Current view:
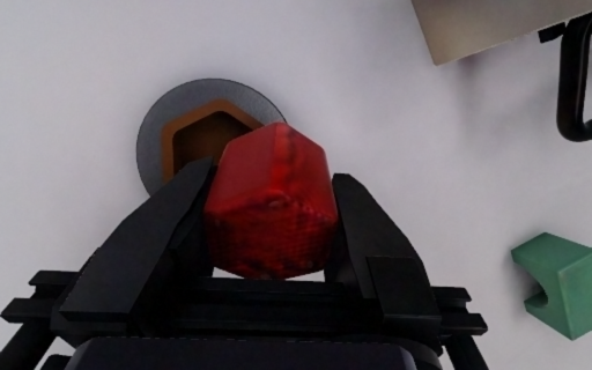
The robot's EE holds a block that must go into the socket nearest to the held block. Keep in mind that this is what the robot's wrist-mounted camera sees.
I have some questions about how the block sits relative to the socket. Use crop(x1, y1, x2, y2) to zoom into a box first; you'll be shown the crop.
crop(60, 40, 390, 370)
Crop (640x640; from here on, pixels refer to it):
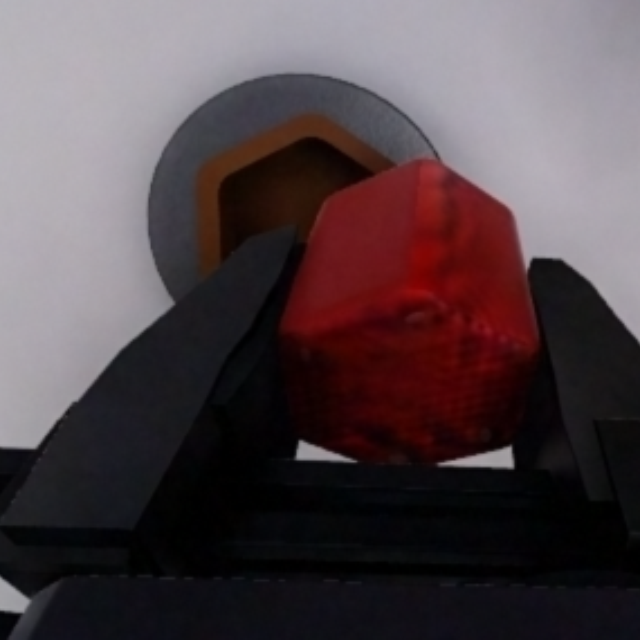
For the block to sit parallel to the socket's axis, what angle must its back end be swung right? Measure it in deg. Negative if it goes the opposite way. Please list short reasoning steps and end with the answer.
Leading end at [418, 248]
30 mm back along its center line: [409, 348]
If it were straight, that would be at [433, 276]
The difference has a component of 23.6 px left
At about 6.13 px/mm, that's 23.6 / 6.13 = 3.8 mm
Its back end leans asin(3.8 / 30) = 7° that way, so its leading end points right
Answer: 7
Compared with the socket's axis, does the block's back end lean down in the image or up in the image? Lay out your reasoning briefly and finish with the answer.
Leading end at [418, 248]
30 mm back along its center line: [409, 348]
If it were straight, that would be at [433, 276]
The difference has a component of 76.2 px down in the image
At about 5.89 px/mm, that's 76.2 / 5.89 = 12.9 mm
Its back end leans asin(12.9 / 30) = 25° that way, so its leading end points up in the image
Answer: down
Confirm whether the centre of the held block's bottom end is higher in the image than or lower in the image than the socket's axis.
lower
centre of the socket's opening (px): [310, 233]
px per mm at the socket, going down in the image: 4.1
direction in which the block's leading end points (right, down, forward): [-0.01, -0.62, 0.79]
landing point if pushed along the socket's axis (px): [413, 238]
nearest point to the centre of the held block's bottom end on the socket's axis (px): [300, 242]
